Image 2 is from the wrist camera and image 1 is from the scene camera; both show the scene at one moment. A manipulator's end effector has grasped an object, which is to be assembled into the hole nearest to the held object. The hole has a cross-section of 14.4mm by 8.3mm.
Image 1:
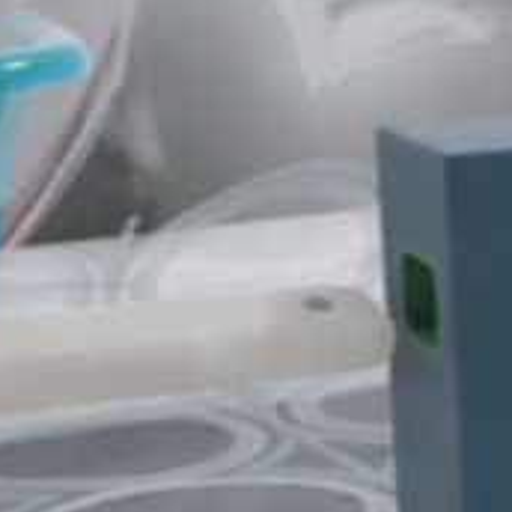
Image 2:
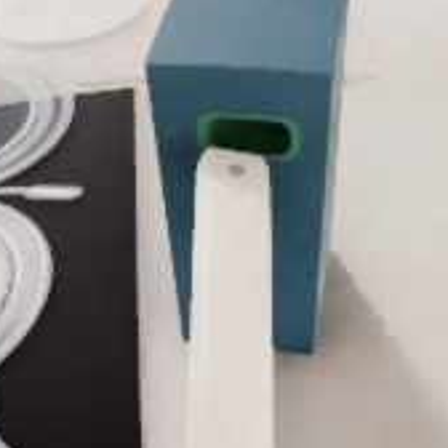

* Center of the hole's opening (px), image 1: (419, 299)
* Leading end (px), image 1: (382, 323)
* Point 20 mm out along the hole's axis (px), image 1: (221, 318)
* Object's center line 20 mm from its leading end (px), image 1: (191, 344)
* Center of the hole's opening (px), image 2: (248, 136)
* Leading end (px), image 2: (233, 157)
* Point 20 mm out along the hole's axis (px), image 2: (230, 209)
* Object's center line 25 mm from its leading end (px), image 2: (232, 252)
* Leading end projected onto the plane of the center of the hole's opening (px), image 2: (236, 145)
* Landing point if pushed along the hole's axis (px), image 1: (415, 320)

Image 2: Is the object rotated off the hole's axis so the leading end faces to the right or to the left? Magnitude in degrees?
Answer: 8 deg left

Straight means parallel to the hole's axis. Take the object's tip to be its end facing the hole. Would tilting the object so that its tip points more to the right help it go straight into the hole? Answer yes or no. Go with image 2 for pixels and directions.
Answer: yes

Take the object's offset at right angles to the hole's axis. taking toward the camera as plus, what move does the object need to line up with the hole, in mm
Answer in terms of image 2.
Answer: +2.9 mm

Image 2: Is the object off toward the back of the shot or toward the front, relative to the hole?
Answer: Toward the back

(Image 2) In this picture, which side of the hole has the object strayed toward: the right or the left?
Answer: It has strayed toward the left.

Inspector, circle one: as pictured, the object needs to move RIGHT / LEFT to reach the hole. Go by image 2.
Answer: Right

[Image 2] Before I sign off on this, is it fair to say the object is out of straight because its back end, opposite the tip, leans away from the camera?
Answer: No

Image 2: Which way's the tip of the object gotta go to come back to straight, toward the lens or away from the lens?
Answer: Toward

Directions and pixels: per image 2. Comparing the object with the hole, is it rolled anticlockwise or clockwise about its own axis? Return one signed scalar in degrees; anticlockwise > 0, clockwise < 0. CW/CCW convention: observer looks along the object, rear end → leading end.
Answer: -15

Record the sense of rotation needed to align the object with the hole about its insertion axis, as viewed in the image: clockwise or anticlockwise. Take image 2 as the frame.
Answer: anticlockwise

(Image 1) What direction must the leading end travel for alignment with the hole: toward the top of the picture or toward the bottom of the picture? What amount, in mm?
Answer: 2.1 mm up

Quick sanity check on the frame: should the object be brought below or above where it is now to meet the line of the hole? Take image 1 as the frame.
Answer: Above

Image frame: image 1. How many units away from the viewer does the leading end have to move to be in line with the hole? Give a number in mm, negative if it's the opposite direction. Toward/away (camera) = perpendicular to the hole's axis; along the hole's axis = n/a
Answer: -2.6
